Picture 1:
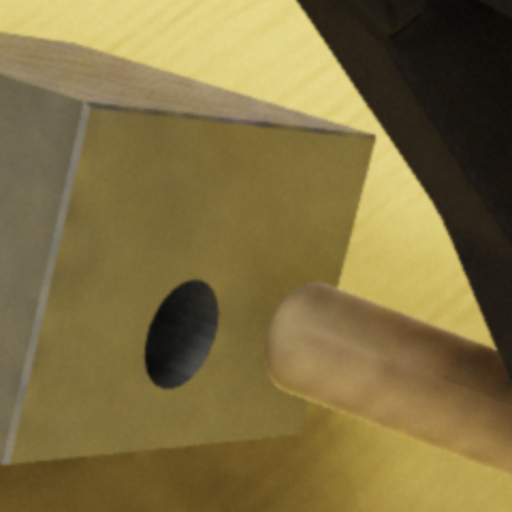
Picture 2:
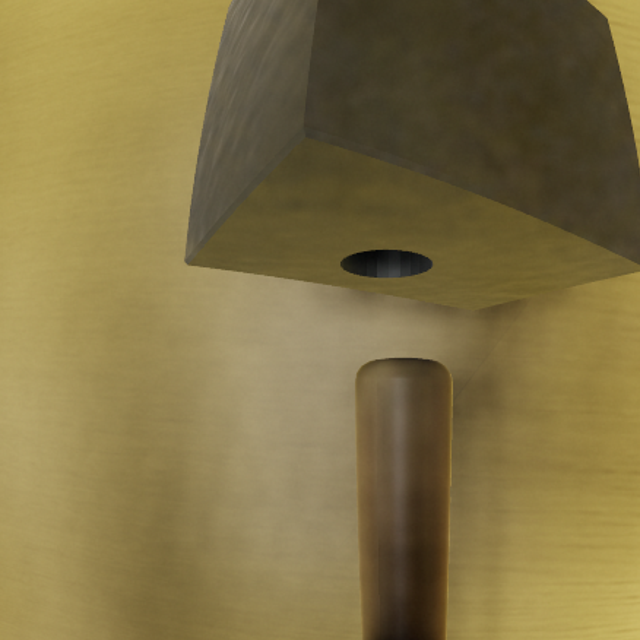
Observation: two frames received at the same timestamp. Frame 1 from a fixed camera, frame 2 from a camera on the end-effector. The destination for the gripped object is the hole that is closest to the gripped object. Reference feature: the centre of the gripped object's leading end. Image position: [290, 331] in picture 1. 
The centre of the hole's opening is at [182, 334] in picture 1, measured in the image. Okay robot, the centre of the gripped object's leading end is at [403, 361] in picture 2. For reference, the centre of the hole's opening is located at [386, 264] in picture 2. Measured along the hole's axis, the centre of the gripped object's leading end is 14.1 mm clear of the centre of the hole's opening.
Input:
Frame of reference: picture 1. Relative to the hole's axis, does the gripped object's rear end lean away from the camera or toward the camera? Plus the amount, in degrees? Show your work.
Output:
If it were straight, the gripped object would be seen about 58° from end-on
It's seen about 58° from end-on
Its rear end leans 58 - 58 = 0°
Answer: 0°
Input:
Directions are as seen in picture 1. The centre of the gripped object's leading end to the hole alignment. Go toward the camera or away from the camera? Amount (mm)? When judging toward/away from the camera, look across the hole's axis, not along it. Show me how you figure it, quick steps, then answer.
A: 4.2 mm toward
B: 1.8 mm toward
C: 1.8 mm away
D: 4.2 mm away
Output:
Picture 1: leading end at [290, 331], hole at [182, 334]
Picture 2: leading end at [403, 361], hole at [386, 264]
Let g be the gap along the axis, d the offset away from picture 1's camera, and s the offset downward in picture 1
s ≈ -4.6 mm
In picture 1 it looks 10.6 mm out along the axis: 0.82 g + 0.57 d + 0.01 s = 10.6
In picture 2 it looks 2.2 mm across the axis (right is positive): 0.67 d - 0.74 s = 2.2
Solving: g = 14.2 mm, d = -1.8 mm
Answer: C
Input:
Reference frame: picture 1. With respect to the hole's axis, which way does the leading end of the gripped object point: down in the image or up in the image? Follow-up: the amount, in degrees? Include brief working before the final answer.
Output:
Leading end at [290, 331]
20 mm back along its center line: [445, 392]
If it were straight, that would be at [446, 391]
The difference has a component of 1.4 px down in the image
At about 9.87 px/mm, that's 1.4 / 9.87 = 0.1 mm
Its rear end leans asin(0.1 / 20) = 0° that way
Answer: 0°
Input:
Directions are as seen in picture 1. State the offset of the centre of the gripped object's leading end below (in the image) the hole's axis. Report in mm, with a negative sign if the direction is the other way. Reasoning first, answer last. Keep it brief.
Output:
Leading end at [290, 331], hole at [182, 334]
Gap along the axis ≈ 14.1 mm
Pushed straight in, it lands at [188, 293]
Its miss has a component of 41.1 px up in the image
Scale that way ≈ 9.03 px/mm
Offset = 41.1 / 9.03 = 4.6 mm
Answer: -4.6
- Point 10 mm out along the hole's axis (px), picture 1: [252, 362]
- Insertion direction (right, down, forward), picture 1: [-0.78, -0.31, 0.55]
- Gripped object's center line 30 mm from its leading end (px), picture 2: [403, 596]
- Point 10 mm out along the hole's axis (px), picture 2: [386, 335]
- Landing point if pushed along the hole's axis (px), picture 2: [403, 254]
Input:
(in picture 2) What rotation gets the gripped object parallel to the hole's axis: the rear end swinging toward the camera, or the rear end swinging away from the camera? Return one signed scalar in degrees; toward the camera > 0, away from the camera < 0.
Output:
0
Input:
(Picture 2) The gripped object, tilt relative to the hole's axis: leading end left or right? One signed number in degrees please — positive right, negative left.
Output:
1
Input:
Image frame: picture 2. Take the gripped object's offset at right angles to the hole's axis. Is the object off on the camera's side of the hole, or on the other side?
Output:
the camera's side
